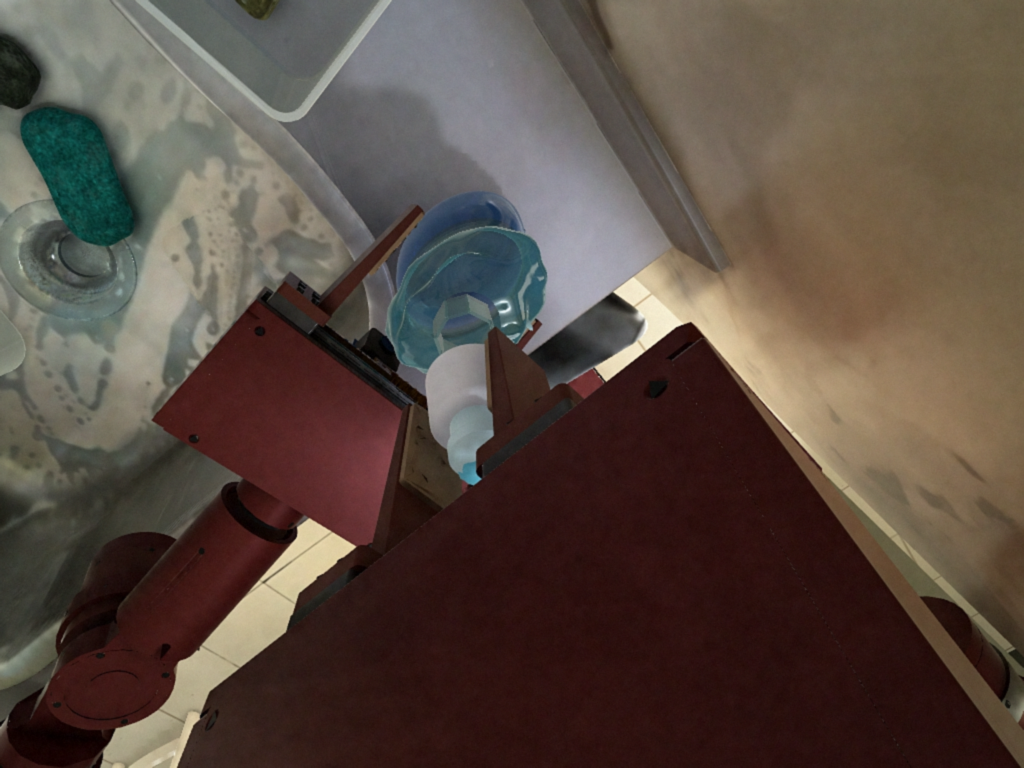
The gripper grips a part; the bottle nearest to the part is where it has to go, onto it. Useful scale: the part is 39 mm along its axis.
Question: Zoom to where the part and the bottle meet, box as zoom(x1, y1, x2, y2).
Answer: zoom(350, 270, 590, 510)
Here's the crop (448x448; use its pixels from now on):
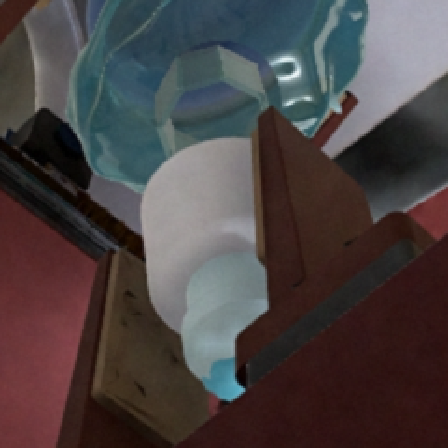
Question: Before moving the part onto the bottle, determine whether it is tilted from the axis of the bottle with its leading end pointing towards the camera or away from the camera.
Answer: towards
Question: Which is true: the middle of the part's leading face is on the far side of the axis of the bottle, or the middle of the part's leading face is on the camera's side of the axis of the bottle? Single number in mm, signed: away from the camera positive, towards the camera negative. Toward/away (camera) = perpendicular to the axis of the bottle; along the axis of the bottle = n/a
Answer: -0.4
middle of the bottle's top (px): [217, 132]
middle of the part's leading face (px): [226, 207]
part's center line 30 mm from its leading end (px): [248, 322]
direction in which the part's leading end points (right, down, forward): [-0.17, -0.62, 0.77]
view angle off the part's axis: 39°
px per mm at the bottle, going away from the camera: 4.4
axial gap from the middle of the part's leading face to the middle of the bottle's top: 36.8 mm
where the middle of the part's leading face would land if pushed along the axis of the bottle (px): [215, 130]
